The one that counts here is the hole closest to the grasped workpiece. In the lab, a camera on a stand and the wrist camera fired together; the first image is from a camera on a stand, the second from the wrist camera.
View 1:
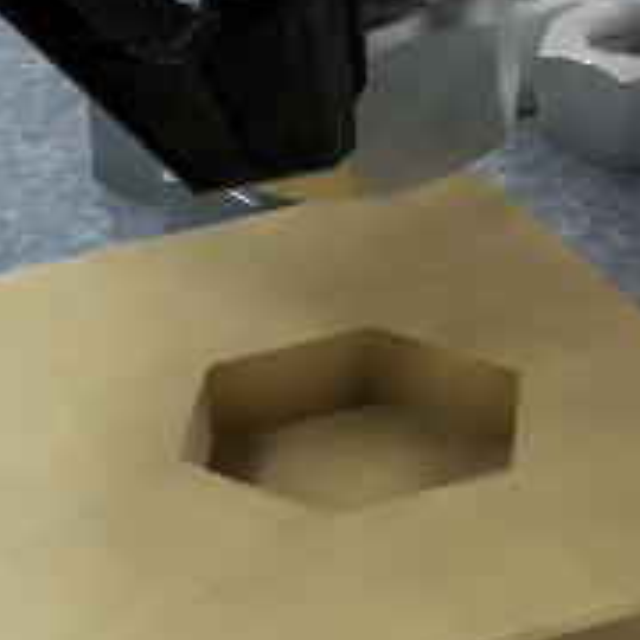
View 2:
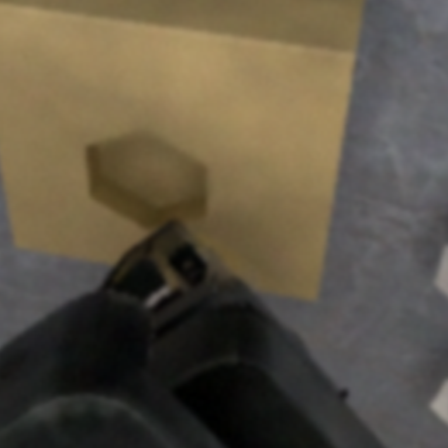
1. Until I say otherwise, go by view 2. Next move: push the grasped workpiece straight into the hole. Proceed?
No. Tilt the grasped workpiece's rear end 8° farther from the camera, pivoting on its leading end. Move the grasped workpiece 0.0174 m left and 0.0055 m closer to the camera. Then guide it straight in.
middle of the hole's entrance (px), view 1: [352, 414]
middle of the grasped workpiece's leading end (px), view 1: [375, 135]
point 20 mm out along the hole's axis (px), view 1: [343, 188]
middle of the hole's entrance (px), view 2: [146, 182]
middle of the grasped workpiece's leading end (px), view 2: [200, 280]
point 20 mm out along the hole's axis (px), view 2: [119, 249]
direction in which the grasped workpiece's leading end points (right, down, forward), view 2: [0.18, -0.53, 0.83]
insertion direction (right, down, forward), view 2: [0.20, -0.64, 0.74]
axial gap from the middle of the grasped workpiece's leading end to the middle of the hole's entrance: 0.0163 m
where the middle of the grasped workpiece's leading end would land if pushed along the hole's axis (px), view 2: [216, 224]
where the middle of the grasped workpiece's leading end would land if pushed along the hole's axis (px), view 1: [380, 310]
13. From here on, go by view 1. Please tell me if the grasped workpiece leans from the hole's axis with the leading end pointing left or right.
right
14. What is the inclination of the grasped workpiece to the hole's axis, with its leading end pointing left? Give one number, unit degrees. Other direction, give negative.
-8
